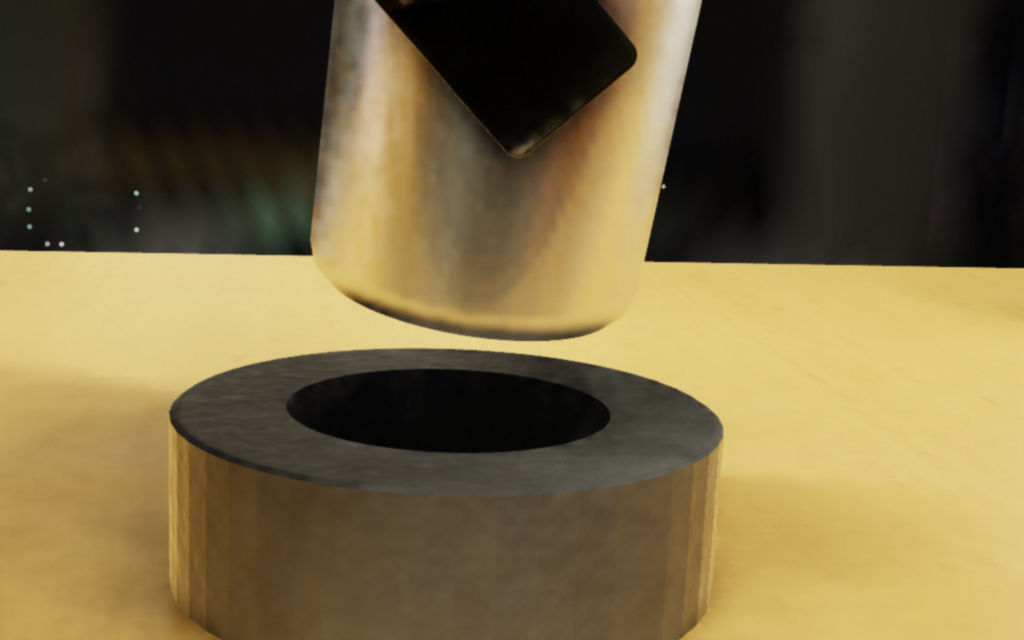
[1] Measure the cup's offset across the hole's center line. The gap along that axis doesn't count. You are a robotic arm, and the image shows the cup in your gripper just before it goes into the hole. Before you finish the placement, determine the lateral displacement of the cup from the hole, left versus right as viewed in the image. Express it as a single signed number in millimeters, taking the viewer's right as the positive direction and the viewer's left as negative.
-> +2.8 mm
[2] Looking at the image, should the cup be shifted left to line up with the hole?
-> Yes
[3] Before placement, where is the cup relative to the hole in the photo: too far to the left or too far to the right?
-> It's too far to the right.
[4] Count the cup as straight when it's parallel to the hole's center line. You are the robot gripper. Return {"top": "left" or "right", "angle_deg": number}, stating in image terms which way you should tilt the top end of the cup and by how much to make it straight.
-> {"top": "left", "angle_deg": 7}
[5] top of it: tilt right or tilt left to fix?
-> left
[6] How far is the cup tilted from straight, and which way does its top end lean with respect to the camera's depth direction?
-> 8 degrees, top end toward the camera
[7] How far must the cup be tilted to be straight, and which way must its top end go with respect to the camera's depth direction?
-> 8 degrees, top end away from the camera
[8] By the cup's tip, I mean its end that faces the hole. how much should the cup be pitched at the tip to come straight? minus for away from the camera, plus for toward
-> +8°
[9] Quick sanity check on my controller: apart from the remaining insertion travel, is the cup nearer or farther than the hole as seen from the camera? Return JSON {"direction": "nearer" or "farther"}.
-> {"direction": "nearer"}
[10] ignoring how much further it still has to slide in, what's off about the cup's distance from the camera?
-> it's too close
